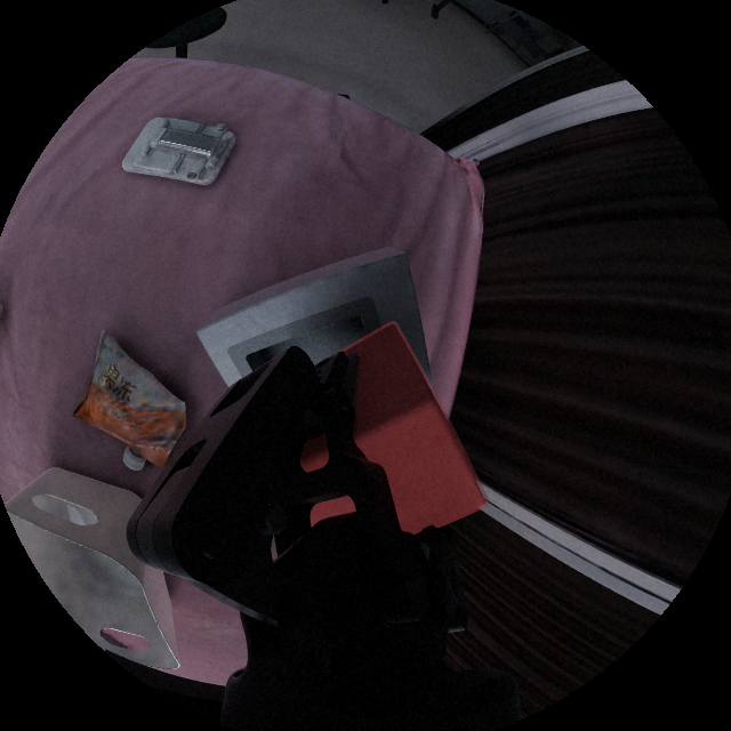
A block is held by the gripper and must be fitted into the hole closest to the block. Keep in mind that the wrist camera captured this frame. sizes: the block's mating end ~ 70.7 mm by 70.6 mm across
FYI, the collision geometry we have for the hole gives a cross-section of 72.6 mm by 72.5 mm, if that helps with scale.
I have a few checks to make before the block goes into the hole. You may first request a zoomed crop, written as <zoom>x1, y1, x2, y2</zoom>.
<zoom>140, 170, 550, 580</zoom>
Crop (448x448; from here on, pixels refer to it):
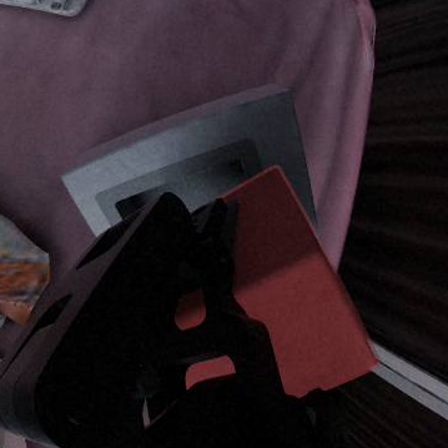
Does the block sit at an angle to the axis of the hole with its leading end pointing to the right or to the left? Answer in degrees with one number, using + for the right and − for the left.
4.9
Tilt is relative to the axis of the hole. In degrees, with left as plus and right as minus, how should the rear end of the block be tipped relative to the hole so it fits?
-4.9°
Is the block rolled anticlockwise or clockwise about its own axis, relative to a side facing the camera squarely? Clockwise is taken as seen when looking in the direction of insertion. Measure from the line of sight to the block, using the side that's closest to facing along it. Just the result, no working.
anticlockwise
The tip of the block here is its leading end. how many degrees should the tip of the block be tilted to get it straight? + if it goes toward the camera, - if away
+4.1°
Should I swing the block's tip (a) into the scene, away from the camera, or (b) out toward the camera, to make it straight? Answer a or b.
b
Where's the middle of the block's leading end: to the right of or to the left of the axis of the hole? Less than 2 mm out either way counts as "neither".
right
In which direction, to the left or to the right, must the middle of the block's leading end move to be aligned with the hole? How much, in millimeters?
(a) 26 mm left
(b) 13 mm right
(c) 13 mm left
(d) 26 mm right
a
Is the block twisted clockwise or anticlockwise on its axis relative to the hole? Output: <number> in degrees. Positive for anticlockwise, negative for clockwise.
14.5
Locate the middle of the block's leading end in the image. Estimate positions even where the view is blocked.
(249, 250)
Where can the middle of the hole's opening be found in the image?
(198, 235)
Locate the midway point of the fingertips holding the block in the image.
(258, 266)
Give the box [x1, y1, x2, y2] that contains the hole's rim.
[113, 157, 273, 293]
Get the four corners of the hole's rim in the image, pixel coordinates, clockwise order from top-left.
(113, 203), (241, 157), (273, 261), (167, 293)
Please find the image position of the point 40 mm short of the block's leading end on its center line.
(256, 304)
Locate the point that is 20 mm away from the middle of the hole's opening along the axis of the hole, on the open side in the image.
(199, 257)
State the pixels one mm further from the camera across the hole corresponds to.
1.5
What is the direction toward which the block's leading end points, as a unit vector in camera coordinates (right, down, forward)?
[-0.06, -0.45, 0.89]
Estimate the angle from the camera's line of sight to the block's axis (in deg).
34.4°
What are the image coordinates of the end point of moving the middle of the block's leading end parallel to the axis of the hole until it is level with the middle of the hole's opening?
(244, 231)
